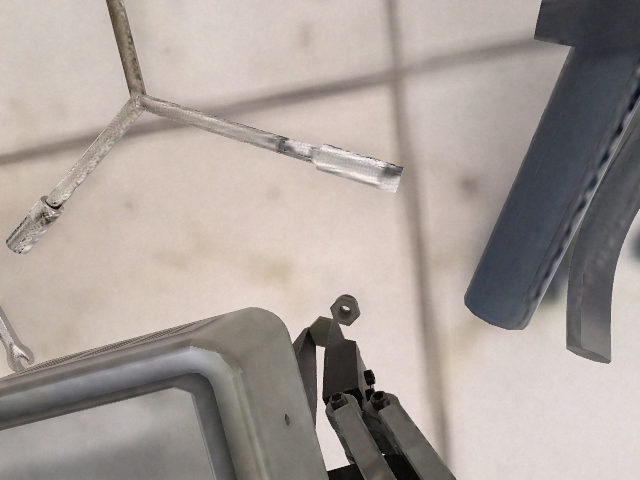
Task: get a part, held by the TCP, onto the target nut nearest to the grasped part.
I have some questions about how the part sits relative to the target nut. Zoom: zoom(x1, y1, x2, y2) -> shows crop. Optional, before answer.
zoom(290, 270, 390, 370)
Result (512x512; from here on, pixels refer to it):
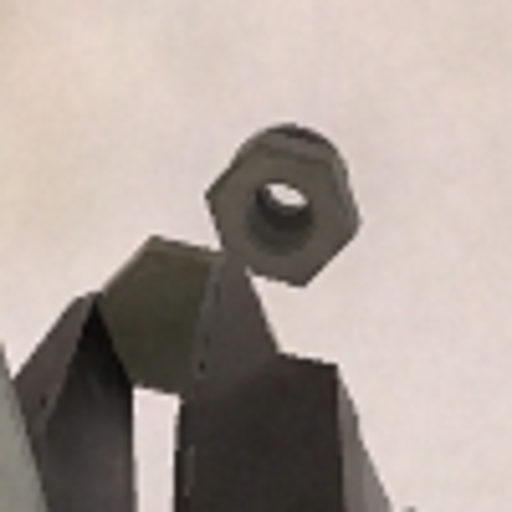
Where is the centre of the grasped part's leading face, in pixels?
[179, 308]
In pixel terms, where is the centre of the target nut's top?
[277, 217]
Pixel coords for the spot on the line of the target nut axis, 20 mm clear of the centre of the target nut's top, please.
[239, 279]
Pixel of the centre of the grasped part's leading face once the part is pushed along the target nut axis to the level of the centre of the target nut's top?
[243, 211]
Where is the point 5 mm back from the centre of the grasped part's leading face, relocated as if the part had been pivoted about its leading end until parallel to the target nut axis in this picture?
[166, 326]
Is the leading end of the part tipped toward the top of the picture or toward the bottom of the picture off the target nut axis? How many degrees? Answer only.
Up, 2.9°
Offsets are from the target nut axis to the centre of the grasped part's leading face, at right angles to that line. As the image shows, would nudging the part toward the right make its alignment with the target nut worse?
No
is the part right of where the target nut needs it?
no
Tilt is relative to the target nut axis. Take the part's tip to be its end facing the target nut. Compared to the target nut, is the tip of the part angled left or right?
Left.
